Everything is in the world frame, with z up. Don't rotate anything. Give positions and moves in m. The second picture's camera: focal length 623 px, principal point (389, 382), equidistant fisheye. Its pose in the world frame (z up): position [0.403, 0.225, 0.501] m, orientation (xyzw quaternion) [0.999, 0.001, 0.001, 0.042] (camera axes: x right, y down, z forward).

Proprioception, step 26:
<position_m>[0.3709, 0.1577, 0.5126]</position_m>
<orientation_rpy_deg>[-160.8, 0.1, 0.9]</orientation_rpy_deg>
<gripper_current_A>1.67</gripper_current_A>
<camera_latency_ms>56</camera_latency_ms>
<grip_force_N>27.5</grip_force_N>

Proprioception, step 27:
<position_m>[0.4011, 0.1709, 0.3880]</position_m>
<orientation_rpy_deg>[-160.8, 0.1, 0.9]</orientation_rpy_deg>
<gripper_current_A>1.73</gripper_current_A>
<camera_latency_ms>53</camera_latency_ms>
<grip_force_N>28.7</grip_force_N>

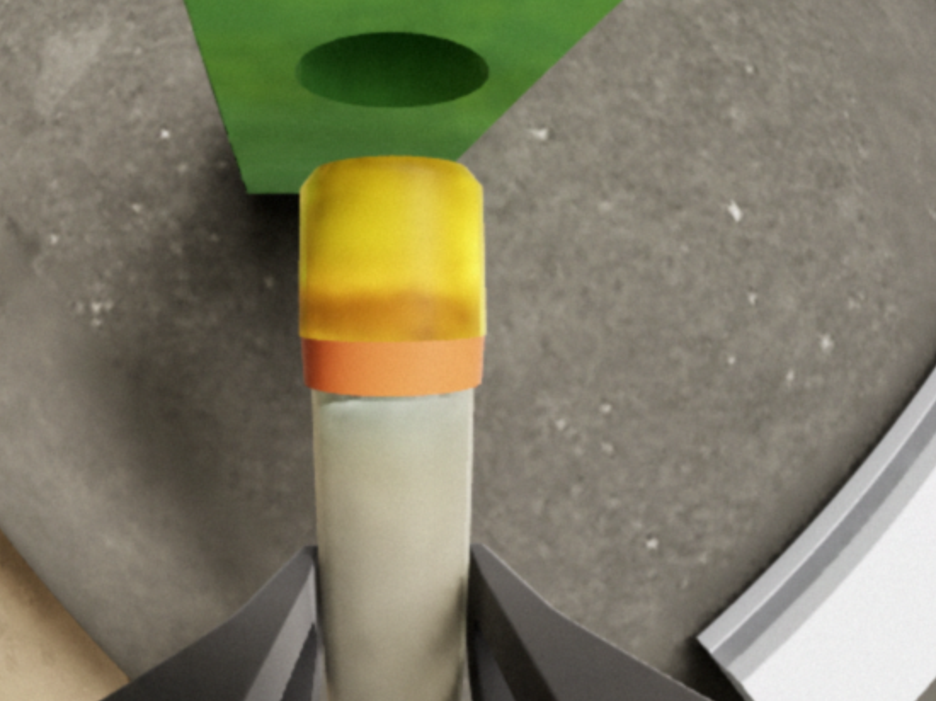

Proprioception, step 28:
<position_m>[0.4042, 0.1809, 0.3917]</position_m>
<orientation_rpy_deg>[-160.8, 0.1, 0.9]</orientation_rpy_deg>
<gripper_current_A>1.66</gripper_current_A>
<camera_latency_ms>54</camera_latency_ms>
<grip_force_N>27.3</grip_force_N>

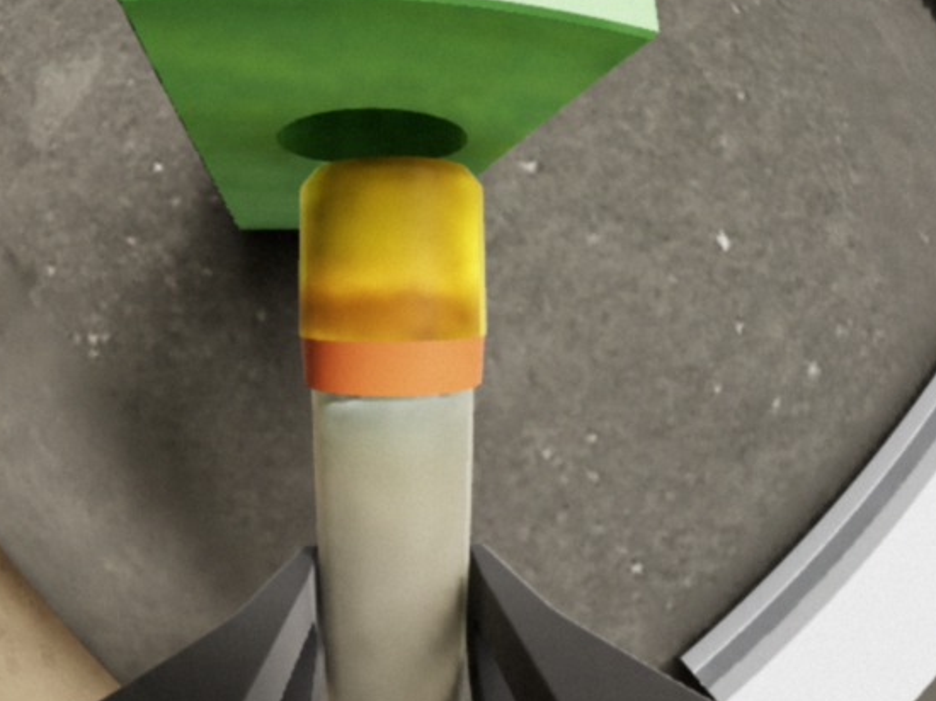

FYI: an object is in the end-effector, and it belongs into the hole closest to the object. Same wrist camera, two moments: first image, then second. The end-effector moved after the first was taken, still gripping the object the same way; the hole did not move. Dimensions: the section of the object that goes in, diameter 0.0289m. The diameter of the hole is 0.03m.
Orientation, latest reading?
[-160.8, 0.1, 0.9]
